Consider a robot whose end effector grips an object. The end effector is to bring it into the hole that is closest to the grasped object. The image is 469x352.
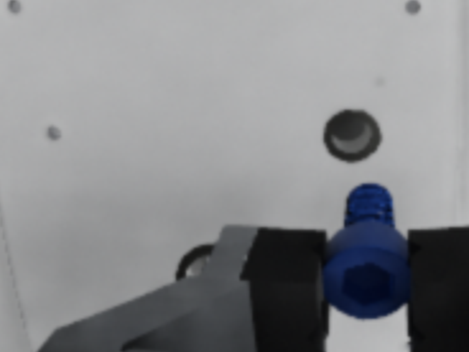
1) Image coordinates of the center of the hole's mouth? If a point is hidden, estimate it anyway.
(352, 136)
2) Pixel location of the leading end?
(369, 202)
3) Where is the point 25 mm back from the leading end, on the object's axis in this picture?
(367, 271)
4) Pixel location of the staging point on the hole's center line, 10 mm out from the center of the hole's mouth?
(357, 150)
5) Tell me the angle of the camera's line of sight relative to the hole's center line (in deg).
19 degrees
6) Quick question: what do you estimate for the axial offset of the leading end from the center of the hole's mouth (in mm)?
28.2 mm
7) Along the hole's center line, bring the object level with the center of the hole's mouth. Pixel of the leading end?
(351, 152)
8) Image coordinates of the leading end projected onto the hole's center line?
(370, 182)
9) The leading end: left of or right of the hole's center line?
Left
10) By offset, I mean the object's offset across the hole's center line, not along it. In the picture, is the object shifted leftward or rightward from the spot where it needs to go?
It's shifted leftward.
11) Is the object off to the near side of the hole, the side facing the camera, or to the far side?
far
